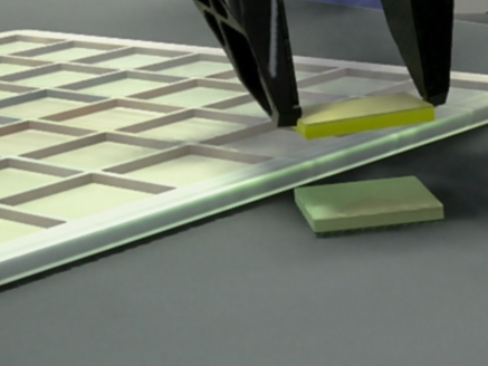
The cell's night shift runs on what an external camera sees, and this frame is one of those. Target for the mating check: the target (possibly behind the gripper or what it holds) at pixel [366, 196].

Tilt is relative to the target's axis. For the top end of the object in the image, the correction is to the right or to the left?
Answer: right
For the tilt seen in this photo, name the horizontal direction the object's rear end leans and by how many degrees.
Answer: Left, 4°
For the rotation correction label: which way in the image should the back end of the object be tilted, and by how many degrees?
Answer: Right, 4°
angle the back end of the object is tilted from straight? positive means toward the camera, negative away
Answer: -4°
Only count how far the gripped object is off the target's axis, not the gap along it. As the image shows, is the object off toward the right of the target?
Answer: No
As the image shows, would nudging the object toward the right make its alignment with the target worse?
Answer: No
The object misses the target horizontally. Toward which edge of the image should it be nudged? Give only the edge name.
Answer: right
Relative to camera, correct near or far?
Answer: Near
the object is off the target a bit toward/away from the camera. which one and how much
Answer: away, 3 mm
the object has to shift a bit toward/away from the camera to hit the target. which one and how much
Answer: toward, 3 mm
